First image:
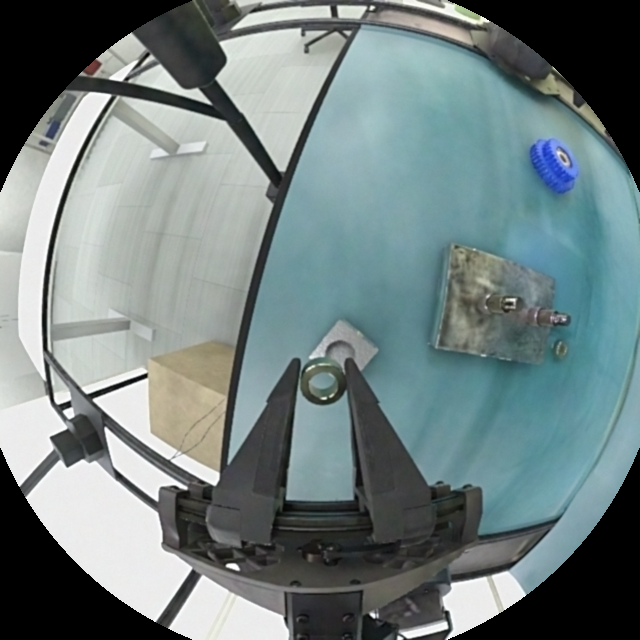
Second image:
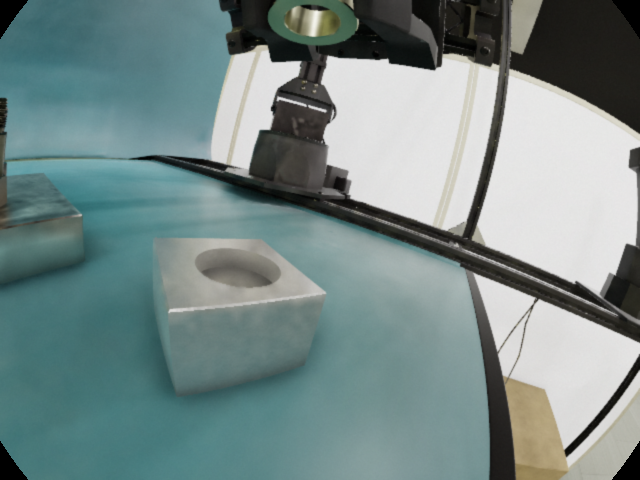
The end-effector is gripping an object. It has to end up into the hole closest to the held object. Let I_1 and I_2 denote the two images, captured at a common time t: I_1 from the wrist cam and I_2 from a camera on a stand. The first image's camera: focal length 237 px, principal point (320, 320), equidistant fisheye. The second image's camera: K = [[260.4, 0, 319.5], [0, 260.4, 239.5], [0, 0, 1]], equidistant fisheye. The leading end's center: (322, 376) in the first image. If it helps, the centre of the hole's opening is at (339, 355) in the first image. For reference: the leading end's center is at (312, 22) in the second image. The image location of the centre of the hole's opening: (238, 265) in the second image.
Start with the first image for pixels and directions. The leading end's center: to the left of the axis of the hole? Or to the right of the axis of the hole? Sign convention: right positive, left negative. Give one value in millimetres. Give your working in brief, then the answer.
Leading end at (322, 376), hole at (339, 355)
Gap along the axis ≈ 74.3 mm
Pushed straight in, it lands at (332, 351)
Its miss has a component of 7.1 px left
Scale that way ≈ 1.13 px/mm
Offset = 7.1 / 1.13 = 6.3 mm
So: -6.3
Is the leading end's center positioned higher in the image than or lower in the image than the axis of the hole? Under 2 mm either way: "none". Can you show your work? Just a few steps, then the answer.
Leading end at (322, 376), hole at (339, 355)
Gap along the axis ≈ 74.3 mm
Pushed straight in, it lands at (332, 351)
Its miss has a component of 4.3 px toward the top of the picture
Scale that way ≈ 1.11 px/mm
Offset = 4.3 / 1.11 = 3.9 mm
So: higher
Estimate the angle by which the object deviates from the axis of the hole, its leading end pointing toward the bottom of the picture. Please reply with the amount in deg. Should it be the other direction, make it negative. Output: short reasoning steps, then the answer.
Leading end at (322, 376)
10 mm back along its center line: (323, 384)
If it were straight, that would be at (320, 382)
The difference has a component of 1.7 px toward the bottom of the picture
At about 1.74 px/mm, that's 1.7 / 1.74 = 1.0 mm
Its rear end leans asin(1.0 / 10) = 6° that way, so its leading end points toward the top of the picture
So: -6
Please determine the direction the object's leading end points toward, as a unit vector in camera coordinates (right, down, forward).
[-0.03, -0.17, 0.98]
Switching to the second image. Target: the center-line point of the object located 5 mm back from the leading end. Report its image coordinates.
(314, 10)
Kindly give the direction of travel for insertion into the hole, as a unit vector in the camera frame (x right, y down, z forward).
[-0.24, 0.93, 0.27]
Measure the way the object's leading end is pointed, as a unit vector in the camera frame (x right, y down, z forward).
[-0.10, 0.98, 0.14]
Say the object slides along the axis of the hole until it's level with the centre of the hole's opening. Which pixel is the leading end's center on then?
(250, 276)
